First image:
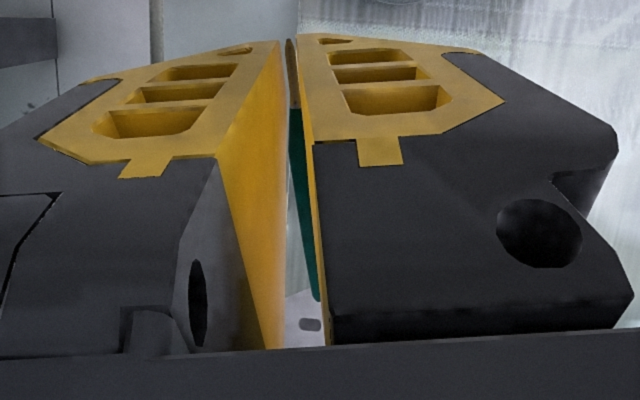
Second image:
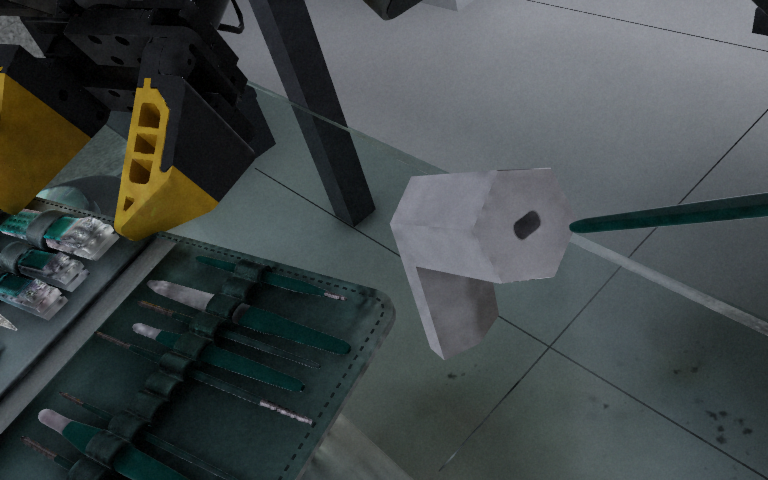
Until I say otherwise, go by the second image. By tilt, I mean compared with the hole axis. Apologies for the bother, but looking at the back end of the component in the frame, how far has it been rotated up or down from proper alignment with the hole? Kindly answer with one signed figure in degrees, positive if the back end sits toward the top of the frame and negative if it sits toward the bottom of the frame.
+8°

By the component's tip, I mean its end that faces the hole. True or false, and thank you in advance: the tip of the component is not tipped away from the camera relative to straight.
True

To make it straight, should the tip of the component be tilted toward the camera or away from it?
The tip should be tilted 13° away from the camera.
